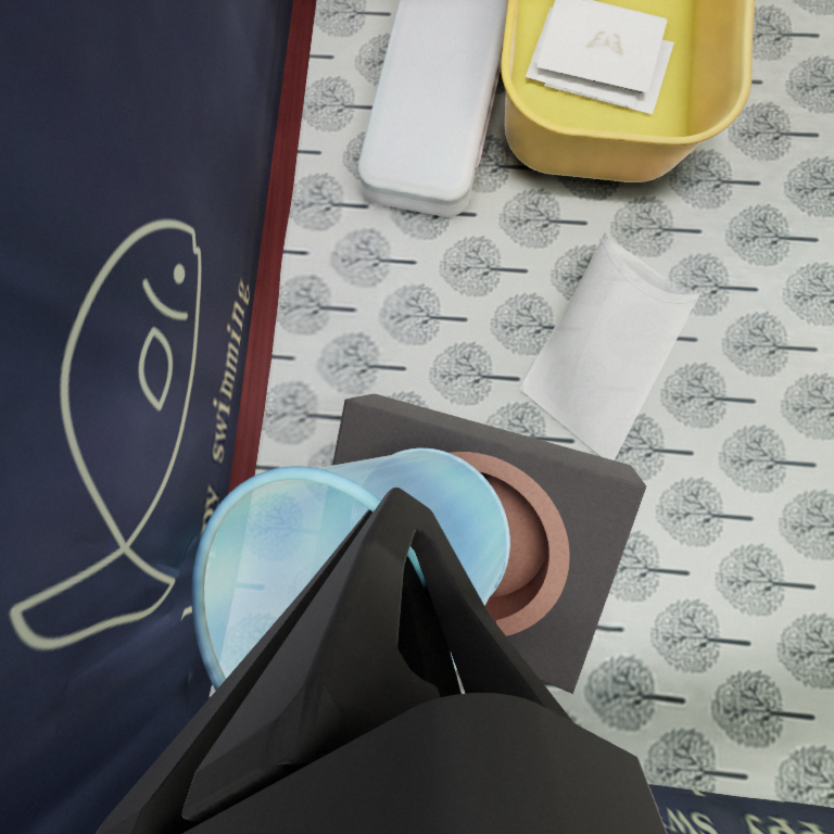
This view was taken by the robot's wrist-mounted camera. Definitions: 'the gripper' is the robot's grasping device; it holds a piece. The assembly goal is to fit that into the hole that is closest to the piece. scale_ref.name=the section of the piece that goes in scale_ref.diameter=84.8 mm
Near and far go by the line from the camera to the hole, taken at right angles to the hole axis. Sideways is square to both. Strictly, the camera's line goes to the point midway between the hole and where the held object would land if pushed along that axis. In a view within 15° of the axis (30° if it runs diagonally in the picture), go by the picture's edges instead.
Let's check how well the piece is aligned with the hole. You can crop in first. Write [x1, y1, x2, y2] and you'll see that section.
[300, 310, 630, 640]
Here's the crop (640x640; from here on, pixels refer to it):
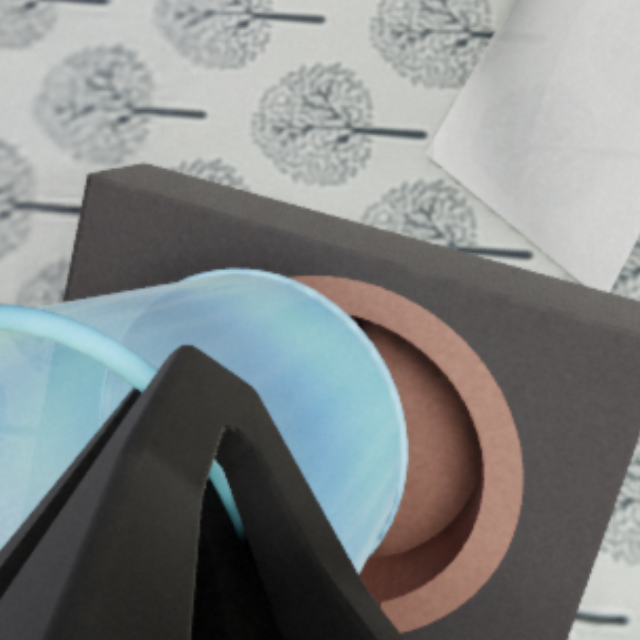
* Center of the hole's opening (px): [323, 460]
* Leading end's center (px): [243, 431]
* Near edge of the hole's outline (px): [398, 334]
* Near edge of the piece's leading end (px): [322, 293]
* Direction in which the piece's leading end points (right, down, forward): [0.39, -0.02, 0.92]
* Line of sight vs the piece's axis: 27 degrees
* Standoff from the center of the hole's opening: 24.1 mm
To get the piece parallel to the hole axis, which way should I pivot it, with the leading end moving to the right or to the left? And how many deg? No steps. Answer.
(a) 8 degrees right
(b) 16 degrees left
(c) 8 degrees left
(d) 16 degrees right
c
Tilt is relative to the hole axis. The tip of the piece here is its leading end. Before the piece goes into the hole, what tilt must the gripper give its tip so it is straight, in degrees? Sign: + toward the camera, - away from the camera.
+3°
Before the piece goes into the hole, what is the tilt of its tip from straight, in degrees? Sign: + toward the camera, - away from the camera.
-3°
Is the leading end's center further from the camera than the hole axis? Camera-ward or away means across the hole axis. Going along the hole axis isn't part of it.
No
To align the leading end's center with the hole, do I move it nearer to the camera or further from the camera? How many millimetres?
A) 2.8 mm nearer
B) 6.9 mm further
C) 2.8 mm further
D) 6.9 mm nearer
B
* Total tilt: 8 degrees
